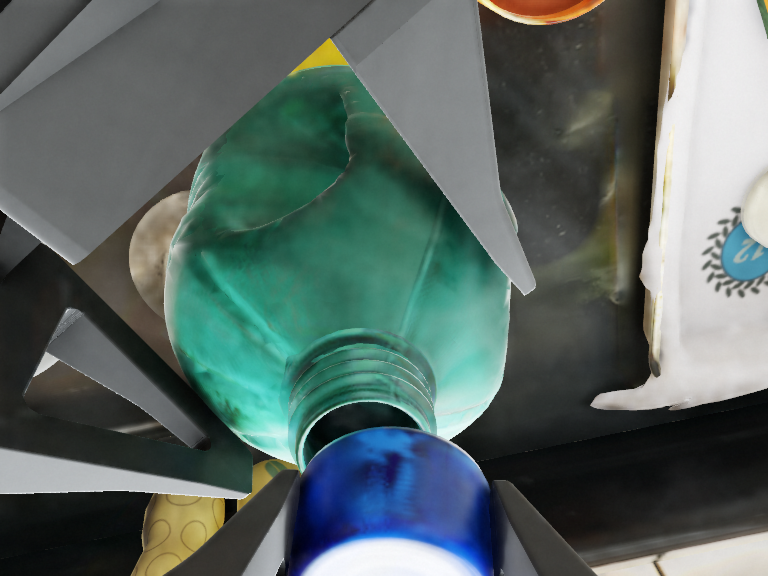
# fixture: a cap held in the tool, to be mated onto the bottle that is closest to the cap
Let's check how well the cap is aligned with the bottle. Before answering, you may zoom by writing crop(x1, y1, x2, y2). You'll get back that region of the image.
crop(240, 206, 610, 576)
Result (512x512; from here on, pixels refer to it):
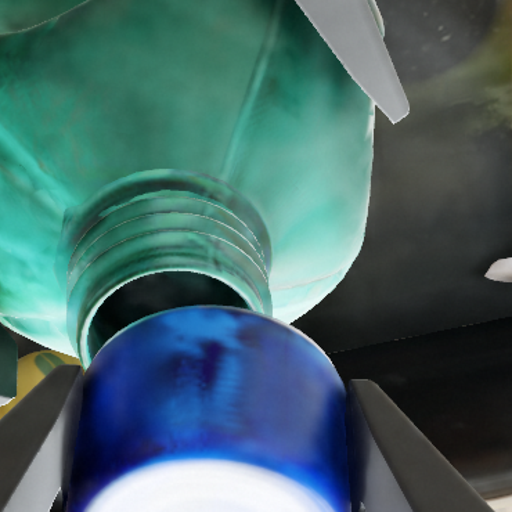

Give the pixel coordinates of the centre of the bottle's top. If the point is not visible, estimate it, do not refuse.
(172, 342)

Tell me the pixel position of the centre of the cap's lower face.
(212, 403)

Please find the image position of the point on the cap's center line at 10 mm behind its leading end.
(210, 468)

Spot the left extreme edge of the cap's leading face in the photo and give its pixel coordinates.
(81, 406)

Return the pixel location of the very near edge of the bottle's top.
(162, 264)

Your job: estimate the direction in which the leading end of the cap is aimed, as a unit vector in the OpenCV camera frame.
[0.04, -0.50, 0.87]

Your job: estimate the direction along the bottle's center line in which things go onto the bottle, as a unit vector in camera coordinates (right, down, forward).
[-0.09, -0.44, 0.89]

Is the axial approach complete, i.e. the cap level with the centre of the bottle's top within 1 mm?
No

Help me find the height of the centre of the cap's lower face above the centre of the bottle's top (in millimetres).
12.0 mm

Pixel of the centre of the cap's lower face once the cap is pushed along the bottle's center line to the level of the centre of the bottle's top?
(204, 341)

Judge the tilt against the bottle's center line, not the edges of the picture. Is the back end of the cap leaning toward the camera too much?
No

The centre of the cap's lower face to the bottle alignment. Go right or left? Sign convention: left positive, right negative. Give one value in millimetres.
4.5

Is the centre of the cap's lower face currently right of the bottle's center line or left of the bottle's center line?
Right

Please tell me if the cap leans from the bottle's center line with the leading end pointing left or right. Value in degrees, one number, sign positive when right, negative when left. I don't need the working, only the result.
8

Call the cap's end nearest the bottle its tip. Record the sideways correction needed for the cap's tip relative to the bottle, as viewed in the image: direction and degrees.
Left, 8°

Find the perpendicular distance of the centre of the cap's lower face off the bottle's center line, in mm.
4.5 mm
